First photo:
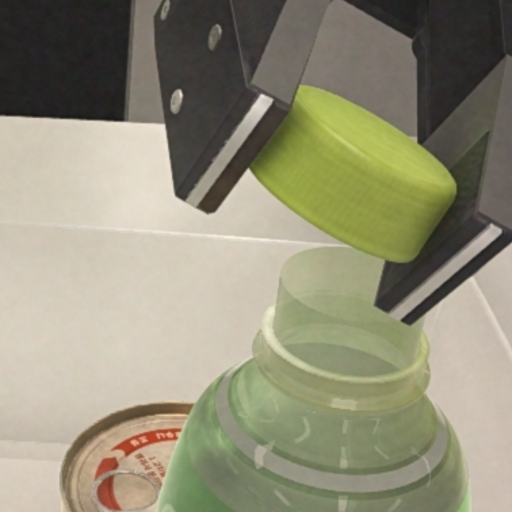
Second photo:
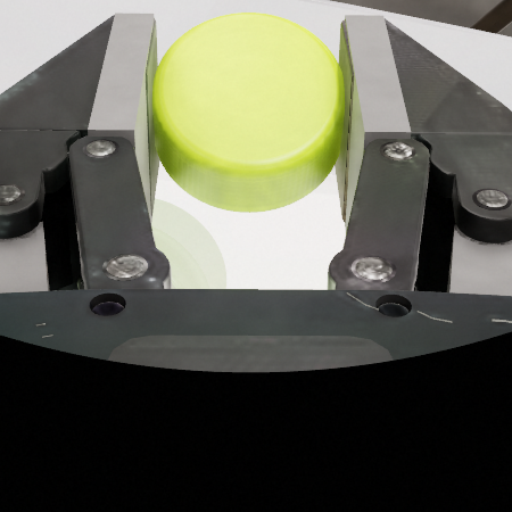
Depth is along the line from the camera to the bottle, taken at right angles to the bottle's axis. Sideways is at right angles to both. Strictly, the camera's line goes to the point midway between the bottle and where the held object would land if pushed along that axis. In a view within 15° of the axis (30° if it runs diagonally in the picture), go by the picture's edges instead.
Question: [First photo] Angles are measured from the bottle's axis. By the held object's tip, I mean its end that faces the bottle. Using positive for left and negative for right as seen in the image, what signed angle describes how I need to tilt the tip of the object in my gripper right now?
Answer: -23°
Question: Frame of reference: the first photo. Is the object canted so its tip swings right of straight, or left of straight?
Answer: Left
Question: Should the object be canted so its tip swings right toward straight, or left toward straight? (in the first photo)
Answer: Right
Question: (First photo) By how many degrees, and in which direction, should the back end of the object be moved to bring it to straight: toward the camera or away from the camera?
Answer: 9°, toward the camera
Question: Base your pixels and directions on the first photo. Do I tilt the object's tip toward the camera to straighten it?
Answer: No.
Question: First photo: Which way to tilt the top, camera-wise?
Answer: Toward the camera.
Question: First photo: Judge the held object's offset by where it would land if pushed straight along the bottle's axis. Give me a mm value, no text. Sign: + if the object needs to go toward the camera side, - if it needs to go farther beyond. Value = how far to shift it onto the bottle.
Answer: -15.2
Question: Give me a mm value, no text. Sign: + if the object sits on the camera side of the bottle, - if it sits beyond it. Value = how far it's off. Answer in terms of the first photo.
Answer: 15.2
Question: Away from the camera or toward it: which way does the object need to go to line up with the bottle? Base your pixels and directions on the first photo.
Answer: away
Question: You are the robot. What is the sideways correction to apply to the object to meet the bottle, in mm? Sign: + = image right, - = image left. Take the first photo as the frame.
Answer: +6.0 mm
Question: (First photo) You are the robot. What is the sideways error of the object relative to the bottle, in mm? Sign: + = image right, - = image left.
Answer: -6.0 mm
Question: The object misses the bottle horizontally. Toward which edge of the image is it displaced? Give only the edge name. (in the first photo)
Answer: left
